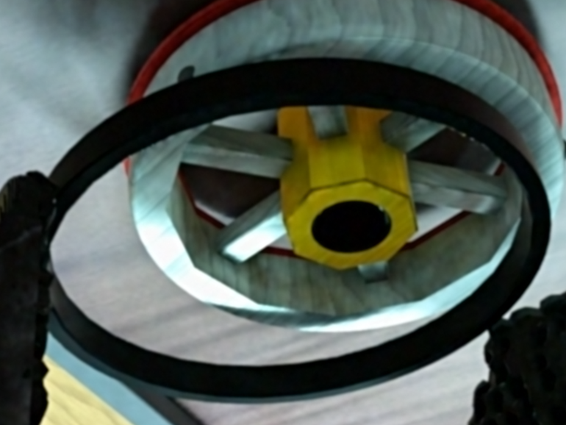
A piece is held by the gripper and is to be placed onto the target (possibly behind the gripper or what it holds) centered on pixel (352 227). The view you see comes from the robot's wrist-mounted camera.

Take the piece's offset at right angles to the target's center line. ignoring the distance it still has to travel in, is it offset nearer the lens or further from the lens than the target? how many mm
nearer the lens, 3 mm

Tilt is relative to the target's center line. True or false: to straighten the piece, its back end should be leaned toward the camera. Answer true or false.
true

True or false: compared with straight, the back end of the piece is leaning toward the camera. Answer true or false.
false

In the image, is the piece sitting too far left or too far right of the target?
Left

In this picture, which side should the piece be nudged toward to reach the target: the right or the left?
It should be nudged toward the right.

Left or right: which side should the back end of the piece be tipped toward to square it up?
Left
